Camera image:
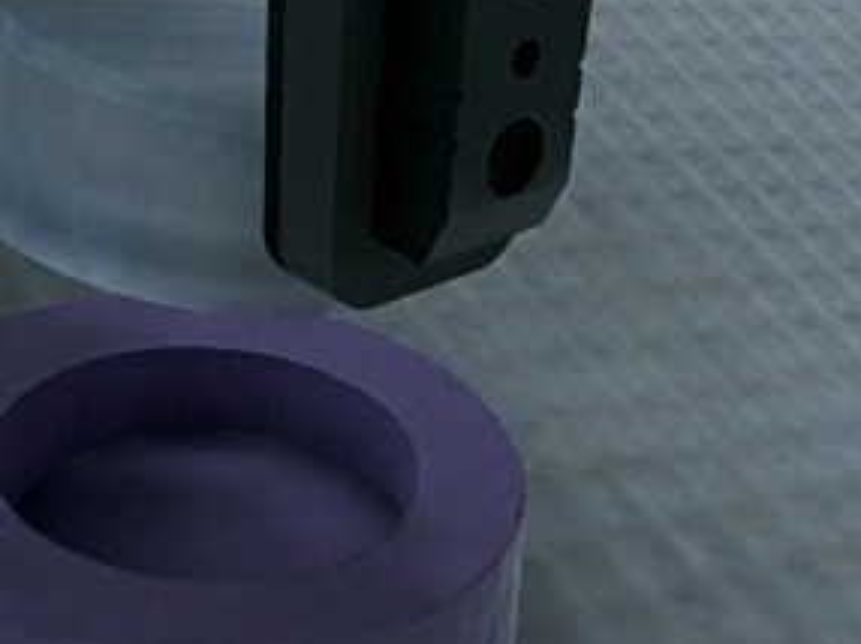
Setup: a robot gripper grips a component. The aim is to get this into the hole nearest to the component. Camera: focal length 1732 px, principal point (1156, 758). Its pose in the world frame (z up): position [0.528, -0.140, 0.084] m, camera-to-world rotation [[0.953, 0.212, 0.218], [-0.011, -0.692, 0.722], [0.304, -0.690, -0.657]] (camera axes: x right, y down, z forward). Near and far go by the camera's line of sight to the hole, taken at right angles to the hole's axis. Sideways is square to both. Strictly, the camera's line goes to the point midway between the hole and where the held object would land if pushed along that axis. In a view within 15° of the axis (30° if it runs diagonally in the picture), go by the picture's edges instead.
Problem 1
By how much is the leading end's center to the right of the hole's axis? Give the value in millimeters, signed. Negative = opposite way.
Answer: -0.4
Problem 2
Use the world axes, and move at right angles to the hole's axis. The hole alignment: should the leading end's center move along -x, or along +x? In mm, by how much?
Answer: +x, 1.6 mm
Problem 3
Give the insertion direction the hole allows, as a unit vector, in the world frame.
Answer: [0.00, 0.00, -1.00]
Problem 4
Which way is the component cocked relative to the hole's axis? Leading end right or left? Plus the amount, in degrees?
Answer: left, 7.4 deg
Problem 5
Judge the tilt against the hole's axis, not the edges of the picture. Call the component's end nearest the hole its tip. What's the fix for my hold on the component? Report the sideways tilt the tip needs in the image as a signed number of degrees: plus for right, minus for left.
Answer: 7.4°
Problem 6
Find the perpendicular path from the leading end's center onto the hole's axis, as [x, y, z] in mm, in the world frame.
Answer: [1.6, -2.9, 0.0]
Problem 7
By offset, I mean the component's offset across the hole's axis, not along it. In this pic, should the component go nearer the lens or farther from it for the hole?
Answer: Nearer
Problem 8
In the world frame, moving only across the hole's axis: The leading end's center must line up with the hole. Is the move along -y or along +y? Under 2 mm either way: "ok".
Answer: -y
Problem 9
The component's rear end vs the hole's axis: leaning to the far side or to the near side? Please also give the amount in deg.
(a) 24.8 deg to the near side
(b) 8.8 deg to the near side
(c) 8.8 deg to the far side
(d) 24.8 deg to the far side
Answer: c
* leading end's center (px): (193, 232)
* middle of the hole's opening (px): (214, 456)
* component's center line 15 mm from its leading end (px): (208, 58)
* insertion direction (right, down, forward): [-0.30, 0.69, 0.66]
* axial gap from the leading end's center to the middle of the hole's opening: 21.3 mm
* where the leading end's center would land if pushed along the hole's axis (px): (207, 434)
